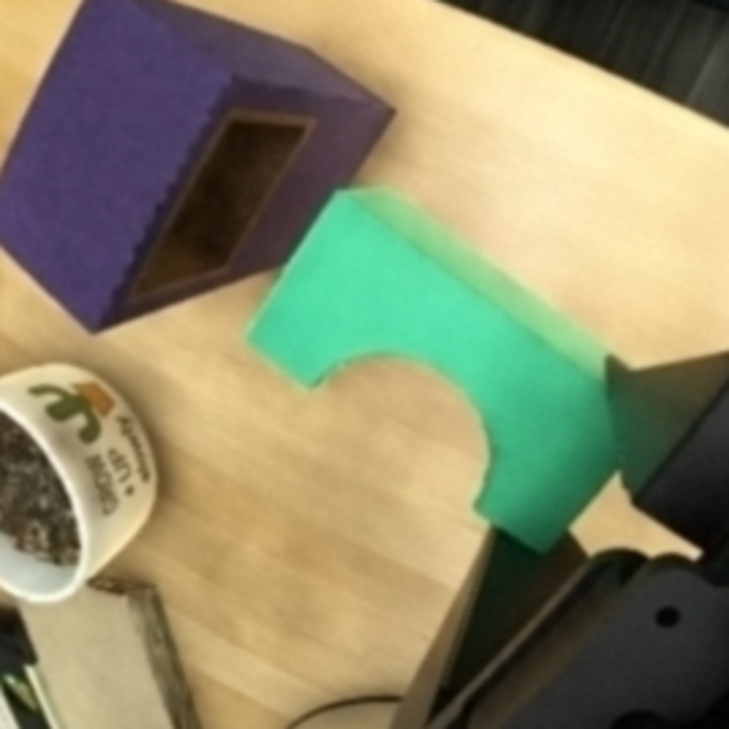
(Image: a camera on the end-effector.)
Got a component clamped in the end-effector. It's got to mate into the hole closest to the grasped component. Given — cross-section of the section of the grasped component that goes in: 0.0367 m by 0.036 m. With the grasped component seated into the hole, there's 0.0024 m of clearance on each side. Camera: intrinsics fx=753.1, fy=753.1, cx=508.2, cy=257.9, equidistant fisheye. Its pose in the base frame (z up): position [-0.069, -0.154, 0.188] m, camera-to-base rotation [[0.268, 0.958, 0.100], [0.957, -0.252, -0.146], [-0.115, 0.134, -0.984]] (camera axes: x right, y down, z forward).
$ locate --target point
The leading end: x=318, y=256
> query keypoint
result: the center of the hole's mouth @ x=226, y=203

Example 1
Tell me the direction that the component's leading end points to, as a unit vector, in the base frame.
[-0.78, -0.63, -0.01]
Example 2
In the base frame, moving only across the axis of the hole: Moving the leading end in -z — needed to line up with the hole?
no
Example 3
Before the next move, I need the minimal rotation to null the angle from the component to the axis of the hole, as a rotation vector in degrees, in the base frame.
[0, 0, 0]
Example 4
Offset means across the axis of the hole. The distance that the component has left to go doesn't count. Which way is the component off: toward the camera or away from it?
Away from the camera, 3.3 mm.
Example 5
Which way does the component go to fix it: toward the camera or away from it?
Toward the camera, 3.3 mm.
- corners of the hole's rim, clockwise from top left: x=230, y=120, x=309, y=126, x=224, y=266, x=133, y=295
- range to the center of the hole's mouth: 16.8 cm
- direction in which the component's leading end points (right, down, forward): [-0.81, -0.59, 0.02]
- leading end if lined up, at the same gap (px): x=306, y=266
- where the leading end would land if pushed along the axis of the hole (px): x=239, y=195
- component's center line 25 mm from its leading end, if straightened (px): x=411, y=325
